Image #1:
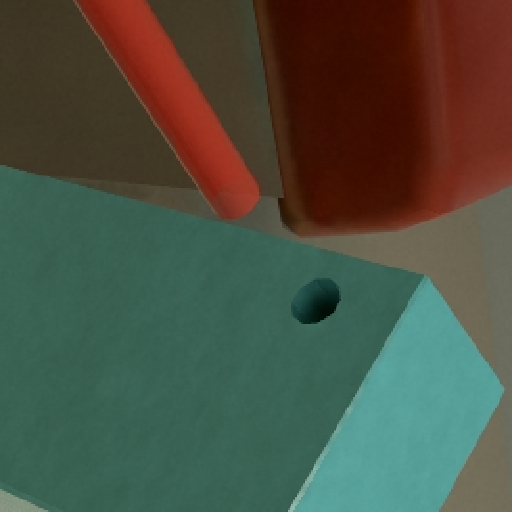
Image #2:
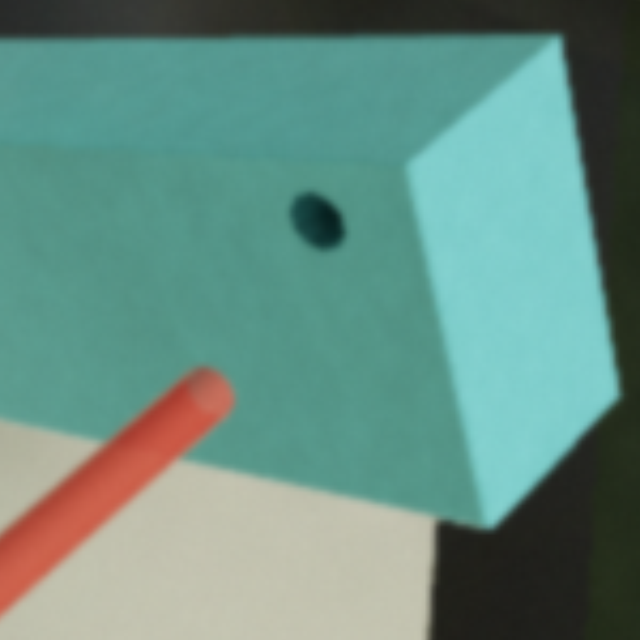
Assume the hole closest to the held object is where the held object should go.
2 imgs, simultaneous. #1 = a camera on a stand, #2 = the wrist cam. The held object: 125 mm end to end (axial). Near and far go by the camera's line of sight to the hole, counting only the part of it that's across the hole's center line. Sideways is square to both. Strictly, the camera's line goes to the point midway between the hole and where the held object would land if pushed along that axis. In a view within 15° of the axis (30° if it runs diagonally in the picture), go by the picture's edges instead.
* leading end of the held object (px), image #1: [236, 198]
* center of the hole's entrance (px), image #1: [315, 301]
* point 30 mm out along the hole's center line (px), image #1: [193, 151]
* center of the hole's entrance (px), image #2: [317, 221]
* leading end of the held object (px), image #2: [210, 391]
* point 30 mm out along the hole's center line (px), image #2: [134, 375]
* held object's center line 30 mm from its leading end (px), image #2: [14, 562]
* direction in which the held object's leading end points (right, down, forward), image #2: [0.65, -0.54, 0.53]
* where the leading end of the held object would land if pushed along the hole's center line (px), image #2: [372, 250]
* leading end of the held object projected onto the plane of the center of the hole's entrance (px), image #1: [343, 331]
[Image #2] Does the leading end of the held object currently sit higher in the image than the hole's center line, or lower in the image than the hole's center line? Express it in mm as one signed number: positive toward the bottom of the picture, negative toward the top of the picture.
5.9
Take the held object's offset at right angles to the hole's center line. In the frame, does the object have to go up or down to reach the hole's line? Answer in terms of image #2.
It has to go up in the frame.
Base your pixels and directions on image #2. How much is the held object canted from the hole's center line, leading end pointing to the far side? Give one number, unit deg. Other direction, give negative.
5.5
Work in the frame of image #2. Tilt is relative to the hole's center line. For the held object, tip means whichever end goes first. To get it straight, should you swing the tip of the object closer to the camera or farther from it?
closer
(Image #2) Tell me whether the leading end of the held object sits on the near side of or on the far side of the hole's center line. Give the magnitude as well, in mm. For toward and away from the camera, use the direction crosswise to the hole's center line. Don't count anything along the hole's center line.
near side, 3.4 mm
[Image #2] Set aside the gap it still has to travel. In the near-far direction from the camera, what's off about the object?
It's too near the camera.
